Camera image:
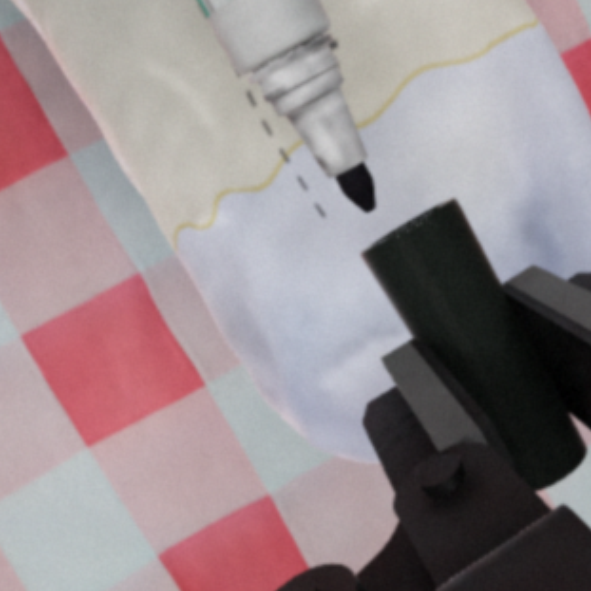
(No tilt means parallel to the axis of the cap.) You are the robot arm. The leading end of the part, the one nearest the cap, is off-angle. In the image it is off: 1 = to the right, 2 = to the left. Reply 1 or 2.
2
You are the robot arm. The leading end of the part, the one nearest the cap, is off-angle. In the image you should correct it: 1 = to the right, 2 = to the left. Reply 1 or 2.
1
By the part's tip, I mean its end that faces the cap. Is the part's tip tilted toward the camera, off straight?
No.
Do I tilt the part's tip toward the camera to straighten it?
Yes.
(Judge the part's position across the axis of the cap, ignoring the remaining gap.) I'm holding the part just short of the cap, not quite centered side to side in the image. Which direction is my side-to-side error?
Leftward.
